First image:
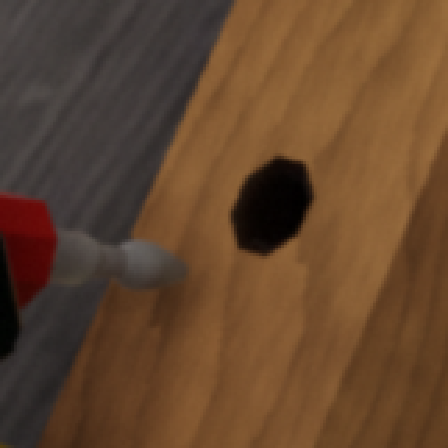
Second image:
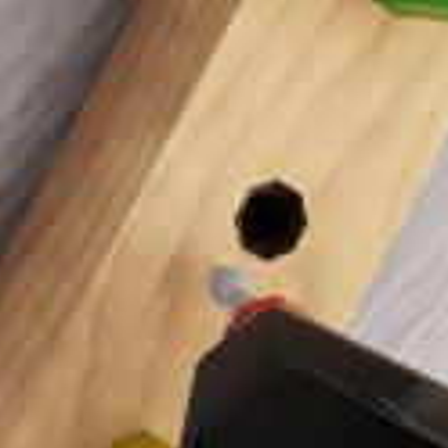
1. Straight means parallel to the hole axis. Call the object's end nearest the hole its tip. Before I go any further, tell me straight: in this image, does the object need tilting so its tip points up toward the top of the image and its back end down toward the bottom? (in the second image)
No
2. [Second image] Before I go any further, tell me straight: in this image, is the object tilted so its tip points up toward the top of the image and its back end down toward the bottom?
Yes
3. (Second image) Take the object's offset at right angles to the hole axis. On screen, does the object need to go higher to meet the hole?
Yes
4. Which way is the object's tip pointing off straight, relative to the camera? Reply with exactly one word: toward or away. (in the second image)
away
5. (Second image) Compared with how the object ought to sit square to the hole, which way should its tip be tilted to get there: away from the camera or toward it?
Toward it
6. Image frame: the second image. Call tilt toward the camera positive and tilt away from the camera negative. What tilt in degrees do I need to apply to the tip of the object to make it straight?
+3°
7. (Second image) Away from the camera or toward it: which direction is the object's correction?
Away from the camera.
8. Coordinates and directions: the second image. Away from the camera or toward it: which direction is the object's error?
Toward the camera.
